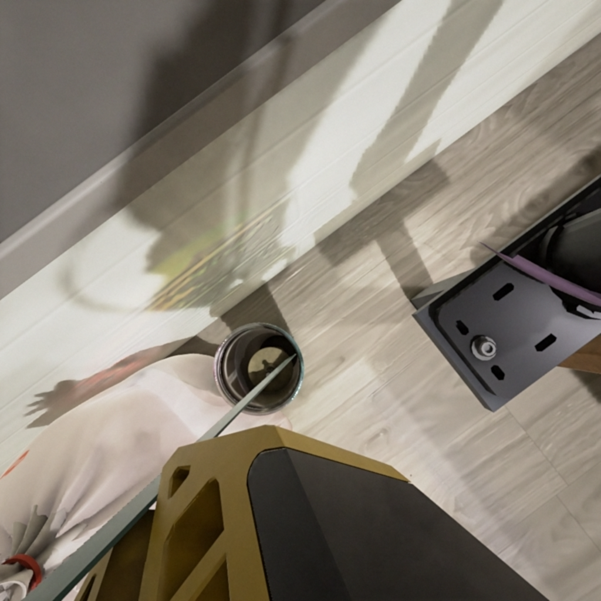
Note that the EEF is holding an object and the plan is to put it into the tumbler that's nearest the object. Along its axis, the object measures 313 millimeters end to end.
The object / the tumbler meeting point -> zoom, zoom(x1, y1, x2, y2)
zoom(130, 210, 410, 490)
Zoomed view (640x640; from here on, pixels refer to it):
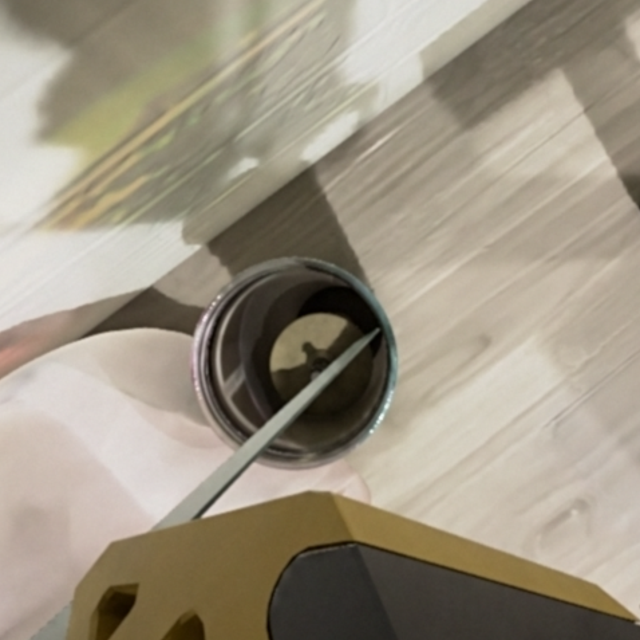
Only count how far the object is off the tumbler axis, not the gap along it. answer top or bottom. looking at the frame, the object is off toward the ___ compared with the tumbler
top
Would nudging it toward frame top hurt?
Yes
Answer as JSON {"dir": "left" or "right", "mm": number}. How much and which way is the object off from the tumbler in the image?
{"dir": "right", "mm": 34}
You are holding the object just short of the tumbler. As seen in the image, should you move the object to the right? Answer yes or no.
No
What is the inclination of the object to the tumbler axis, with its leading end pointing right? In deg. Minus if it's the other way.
1
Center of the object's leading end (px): (369, 335)
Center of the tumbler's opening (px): (292, 362)
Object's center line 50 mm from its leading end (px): (355, 348)
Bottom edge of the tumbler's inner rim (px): (291, 465)
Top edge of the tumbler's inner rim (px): (293, 262)
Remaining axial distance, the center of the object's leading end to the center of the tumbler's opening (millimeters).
Hard to tell from nearly end-on: probably 0 to 9 mm. A look from the side would help.
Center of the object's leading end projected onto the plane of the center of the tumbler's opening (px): (369, 334)
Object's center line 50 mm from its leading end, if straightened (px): (356, 347)
